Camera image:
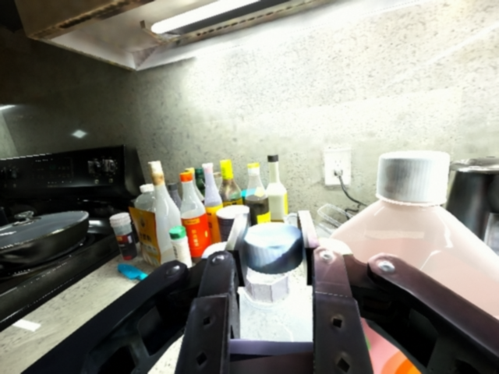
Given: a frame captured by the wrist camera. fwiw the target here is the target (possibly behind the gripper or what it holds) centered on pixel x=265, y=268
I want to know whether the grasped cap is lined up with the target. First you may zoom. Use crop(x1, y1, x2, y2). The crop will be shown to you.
crop(230, 220, 350, 340)
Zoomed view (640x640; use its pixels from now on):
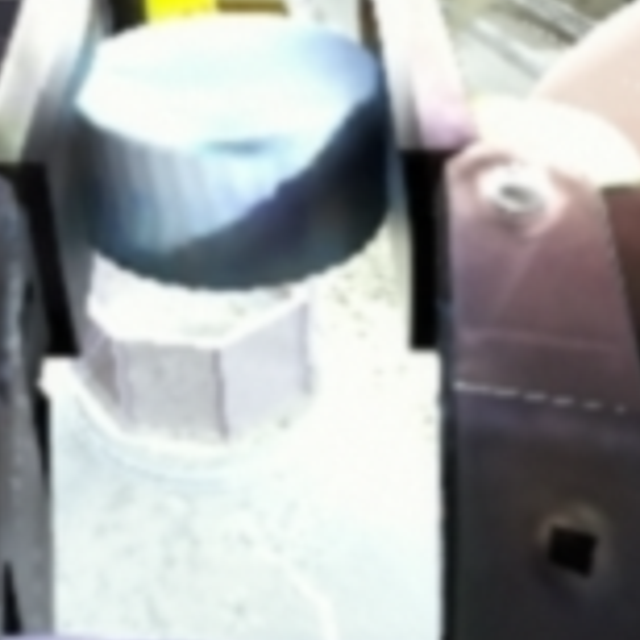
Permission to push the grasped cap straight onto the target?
Not yet. Swing the grasped cap's upper end 2.9 degrees nearer to the camera, pivoting on its lower end. Move the grasped cap 4.8 mm to the left. Then slide it straight on.
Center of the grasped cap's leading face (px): [229, 196]
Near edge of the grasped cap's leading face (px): [241, 294]
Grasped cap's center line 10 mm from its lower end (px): [222, 107]
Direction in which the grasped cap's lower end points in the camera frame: [0.09, 0.98, 0.19]
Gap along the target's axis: 6.9 mm
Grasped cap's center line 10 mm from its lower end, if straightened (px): [221, 110]
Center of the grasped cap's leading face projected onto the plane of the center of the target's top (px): [233, 254]
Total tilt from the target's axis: 3.0 degrees
